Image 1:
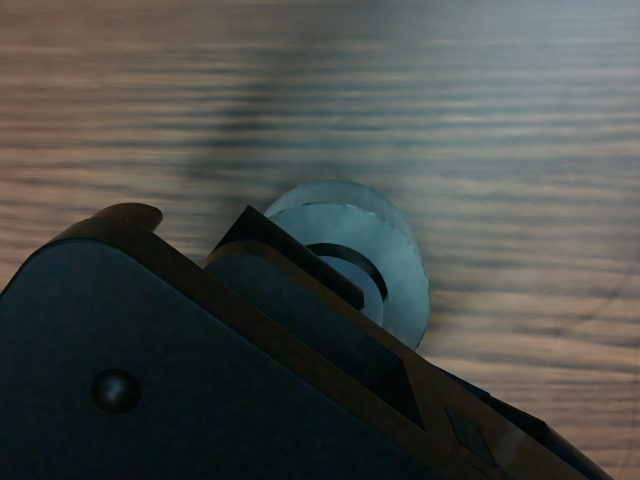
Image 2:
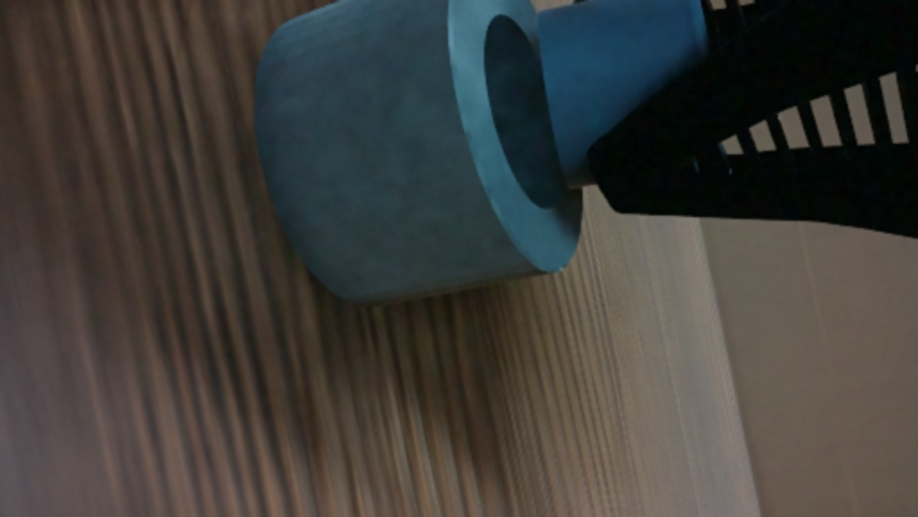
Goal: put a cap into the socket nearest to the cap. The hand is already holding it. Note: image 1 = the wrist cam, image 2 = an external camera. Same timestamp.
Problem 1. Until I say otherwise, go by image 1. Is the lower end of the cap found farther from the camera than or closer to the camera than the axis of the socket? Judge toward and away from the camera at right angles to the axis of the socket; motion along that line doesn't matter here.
Closer

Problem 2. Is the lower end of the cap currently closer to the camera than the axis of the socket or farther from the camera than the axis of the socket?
Closer

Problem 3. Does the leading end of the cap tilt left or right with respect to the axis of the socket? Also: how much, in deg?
Right, 1°

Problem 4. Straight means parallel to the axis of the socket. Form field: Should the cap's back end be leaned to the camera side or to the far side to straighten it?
The back end should be leaned 12° to the camera side.

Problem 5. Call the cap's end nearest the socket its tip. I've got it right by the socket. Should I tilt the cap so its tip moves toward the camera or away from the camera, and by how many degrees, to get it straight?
Tip away from the camera, 12°
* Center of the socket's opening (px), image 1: (325, 303)
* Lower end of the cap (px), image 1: (325, 306)
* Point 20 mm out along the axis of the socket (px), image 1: (320, 332)
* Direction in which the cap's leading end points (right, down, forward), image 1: [0.13, -0.46, 0.88]
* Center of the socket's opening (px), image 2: (527, 112)
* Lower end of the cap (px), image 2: (555, 101)
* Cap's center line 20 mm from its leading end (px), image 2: (668, 79)
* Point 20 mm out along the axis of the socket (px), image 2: (631, 83)
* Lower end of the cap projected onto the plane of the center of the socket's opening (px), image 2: (523, 110)
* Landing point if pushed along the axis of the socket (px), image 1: (326, 298)

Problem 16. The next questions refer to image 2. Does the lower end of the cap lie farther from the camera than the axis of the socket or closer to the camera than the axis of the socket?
Closer

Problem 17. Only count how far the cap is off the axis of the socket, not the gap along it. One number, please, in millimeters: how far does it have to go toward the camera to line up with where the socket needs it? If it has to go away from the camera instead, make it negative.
-2 mm
